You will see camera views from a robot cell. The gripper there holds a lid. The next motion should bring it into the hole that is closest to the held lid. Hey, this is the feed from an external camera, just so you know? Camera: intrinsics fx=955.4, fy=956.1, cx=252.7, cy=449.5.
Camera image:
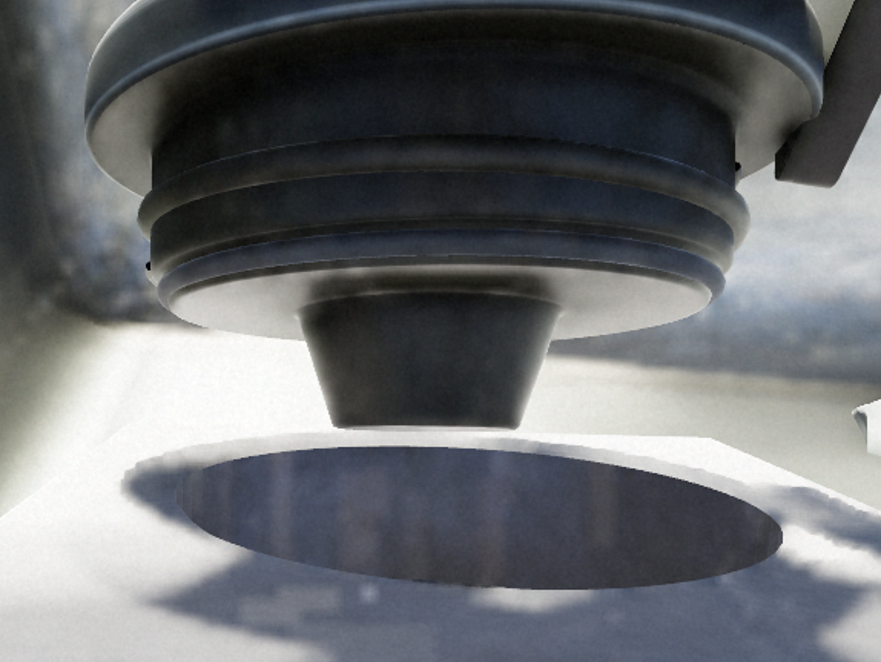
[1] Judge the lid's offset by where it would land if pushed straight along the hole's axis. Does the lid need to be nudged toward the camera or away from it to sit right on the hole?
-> Away from it
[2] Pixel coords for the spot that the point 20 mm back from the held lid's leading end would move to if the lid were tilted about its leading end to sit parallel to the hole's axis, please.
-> [431, 275]
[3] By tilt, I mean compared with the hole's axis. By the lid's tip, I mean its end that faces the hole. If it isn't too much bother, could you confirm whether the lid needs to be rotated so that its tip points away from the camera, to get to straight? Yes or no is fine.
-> Yes
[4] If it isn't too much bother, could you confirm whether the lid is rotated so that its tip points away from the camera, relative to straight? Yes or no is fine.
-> No
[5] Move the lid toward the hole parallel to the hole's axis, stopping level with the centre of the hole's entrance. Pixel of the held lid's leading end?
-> [420, 499]
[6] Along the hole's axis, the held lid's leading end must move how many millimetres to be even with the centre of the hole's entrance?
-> 9.4 mm
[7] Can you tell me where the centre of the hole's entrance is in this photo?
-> [455, 496]
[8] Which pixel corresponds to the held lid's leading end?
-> [424, 429]
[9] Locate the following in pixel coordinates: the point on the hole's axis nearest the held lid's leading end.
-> [458, 427]
